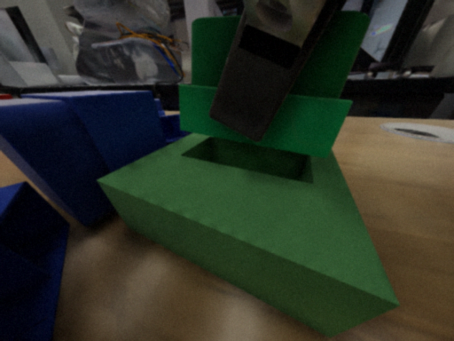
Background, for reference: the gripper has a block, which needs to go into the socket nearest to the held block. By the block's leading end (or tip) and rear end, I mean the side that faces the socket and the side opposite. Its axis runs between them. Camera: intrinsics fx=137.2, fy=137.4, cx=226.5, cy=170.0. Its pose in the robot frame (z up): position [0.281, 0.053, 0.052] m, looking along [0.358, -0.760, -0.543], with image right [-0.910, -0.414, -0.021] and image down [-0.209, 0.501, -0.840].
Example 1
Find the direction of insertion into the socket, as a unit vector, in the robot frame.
[0.00, 0.00, -1.00]
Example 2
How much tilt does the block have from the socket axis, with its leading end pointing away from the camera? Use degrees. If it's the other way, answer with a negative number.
-8
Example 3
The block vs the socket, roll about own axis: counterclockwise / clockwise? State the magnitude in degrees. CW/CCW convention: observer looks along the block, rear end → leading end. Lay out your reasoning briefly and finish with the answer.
Across its leading end, its midline runs from (196, 126) to (317, 148)
Matched to the socket, that would run from (198, 126) to (318, 149)
So it's rolled about 5° counterclockwise
Answer: Counterclockwise, 5°
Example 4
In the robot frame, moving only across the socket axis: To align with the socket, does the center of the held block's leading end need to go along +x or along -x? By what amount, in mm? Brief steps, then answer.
Move right ≈ -1.8 mm, along [-0.96, -0.27, 0.00]
Move farther from the camera ≈ 0.9 mm, along [0.27, -0.96, 0.00]
x: -1.8 × -0.96 + 0.9 × 0.27 = 2.0 mm
Answer: +x, 2.0 mm
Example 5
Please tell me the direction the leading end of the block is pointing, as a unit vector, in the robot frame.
[0.07, 0.16, -0.98]
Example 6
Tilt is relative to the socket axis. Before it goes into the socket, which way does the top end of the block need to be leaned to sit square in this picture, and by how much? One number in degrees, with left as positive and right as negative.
6°
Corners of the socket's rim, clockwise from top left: (179, 155), (210, 136), (309, 150), (313, 184)
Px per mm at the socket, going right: 1.8
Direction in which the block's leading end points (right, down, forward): [-0.11, 0.89, 0.44]
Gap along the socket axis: 9.8 mm
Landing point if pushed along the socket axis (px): (248, 153)
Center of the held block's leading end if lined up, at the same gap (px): (246, 135)
